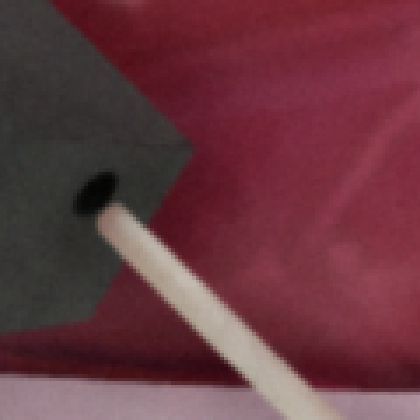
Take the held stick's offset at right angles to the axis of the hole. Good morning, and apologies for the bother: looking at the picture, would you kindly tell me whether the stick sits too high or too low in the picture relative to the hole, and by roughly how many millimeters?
Too low, by 0.7 mm

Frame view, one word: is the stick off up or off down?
down

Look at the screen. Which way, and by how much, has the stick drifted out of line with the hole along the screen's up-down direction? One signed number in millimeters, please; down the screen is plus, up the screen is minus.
+0.7 mm
